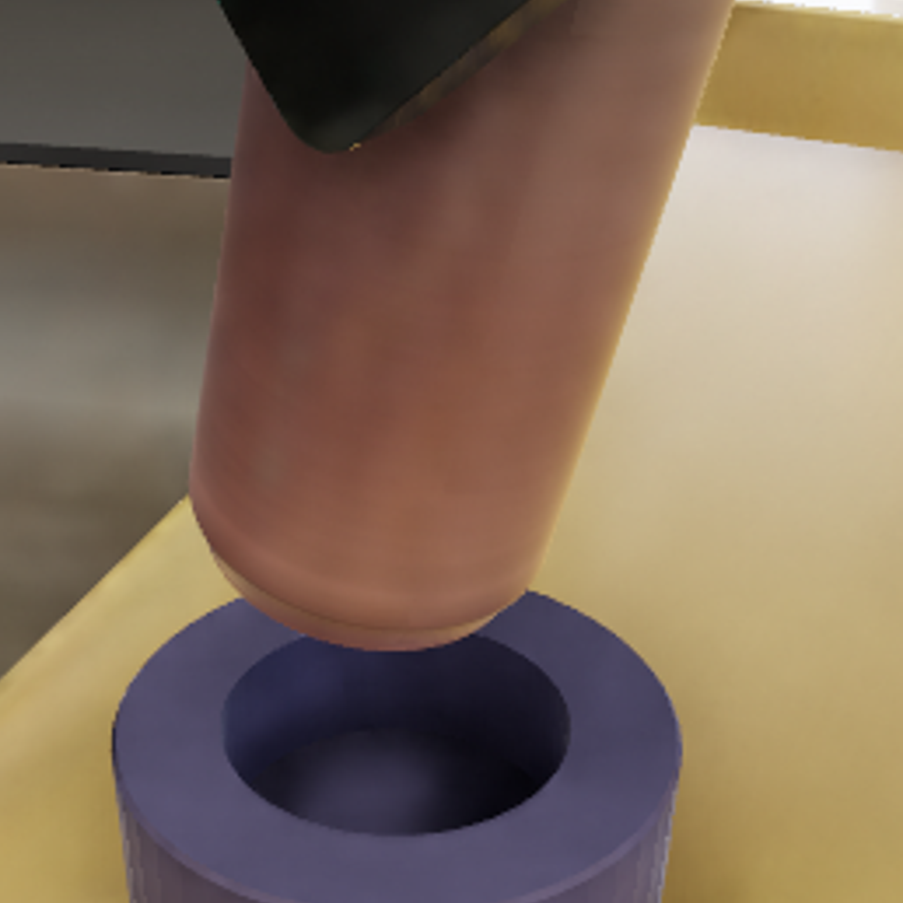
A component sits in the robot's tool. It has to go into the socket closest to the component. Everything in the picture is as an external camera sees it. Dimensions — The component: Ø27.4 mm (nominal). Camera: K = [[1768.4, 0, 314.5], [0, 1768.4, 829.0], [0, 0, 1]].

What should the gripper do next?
Tilt the component's upper end 11° to the left and 7° away from the viewer, pivoting on its lower end. Move the component 2.7 mm to the right and 1.3 mm toward the viewer. Then push it straight in.
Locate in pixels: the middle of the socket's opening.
[394, 720]
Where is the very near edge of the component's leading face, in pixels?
[355, 654]
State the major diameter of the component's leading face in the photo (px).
323 px
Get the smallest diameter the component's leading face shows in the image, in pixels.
203 px
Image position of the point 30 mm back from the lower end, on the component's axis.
[446, 182]
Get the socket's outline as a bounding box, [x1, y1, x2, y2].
[220, 621, 569, 835]
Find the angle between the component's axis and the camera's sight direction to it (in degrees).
52°
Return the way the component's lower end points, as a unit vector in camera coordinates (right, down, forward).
[-0.16, 0.65, 0.74]
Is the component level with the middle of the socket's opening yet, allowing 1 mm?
no
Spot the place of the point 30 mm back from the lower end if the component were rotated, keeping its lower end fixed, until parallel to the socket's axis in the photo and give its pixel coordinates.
[358, 150]
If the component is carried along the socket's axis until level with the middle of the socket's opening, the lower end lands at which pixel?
[361, 711]
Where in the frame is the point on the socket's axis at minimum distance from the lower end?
[396, 553]
